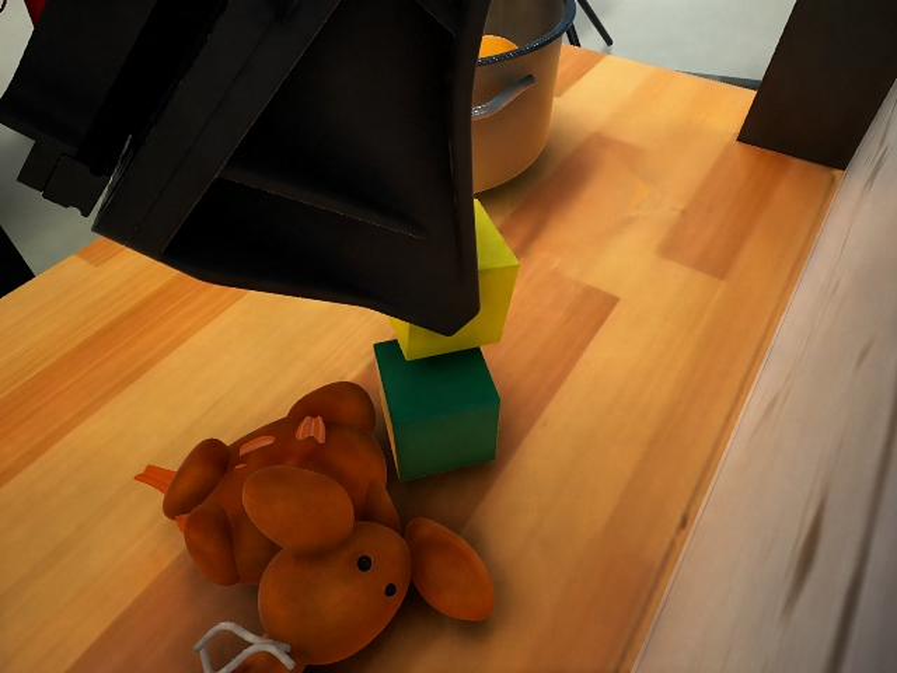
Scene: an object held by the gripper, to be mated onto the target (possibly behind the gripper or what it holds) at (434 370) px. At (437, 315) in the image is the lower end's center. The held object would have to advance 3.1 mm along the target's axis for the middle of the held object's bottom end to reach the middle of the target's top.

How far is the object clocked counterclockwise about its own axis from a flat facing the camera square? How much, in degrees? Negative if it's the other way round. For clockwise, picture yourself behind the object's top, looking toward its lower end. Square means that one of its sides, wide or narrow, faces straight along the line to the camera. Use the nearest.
25
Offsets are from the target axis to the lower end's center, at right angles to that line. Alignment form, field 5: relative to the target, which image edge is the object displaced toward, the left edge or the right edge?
Right edge
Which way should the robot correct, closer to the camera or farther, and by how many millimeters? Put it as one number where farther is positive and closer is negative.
-18.0 mm
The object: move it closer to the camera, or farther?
Closer
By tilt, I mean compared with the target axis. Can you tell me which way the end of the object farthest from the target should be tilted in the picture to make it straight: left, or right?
Left
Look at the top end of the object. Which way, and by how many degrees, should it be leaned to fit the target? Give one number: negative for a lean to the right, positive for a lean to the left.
+7°
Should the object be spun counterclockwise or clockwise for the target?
Clockwise
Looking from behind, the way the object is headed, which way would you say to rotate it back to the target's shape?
Clockwise.
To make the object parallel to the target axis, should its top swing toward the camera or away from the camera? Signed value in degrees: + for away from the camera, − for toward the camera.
-1
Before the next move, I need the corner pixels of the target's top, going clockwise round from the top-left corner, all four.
(372, 342), (471, 323), (502, 401), (391, 425)
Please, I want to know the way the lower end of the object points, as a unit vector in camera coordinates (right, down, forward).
[-0.11, 0.68, 0.72]
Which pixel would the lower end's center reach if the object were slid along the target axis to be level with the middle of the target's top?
(437, 323)
